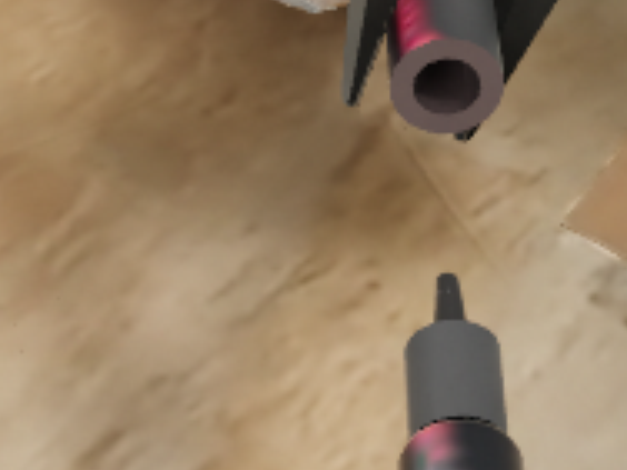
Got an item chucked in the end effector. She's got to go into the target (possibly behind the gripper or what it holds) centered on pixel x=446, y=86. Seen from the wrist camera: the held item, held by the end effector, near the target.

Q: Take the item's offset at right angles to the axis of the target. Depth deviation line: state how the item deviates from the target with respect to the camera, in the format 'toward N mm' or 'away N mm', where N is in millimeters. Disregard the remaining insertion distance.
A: away 7 mm

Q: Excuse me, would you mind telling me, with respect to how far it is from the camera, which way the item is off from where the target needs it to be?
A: Too far from the camera

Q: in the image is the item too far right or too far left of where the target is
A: too far left

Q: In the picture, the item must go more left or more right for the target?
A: More right

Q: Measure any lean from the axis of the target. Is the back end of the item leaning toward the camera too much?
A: No

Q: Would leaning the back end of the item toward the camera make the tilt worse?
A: No

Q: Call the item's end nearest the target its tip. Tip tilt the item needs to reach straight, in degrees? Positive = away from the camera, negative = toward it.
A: +7°
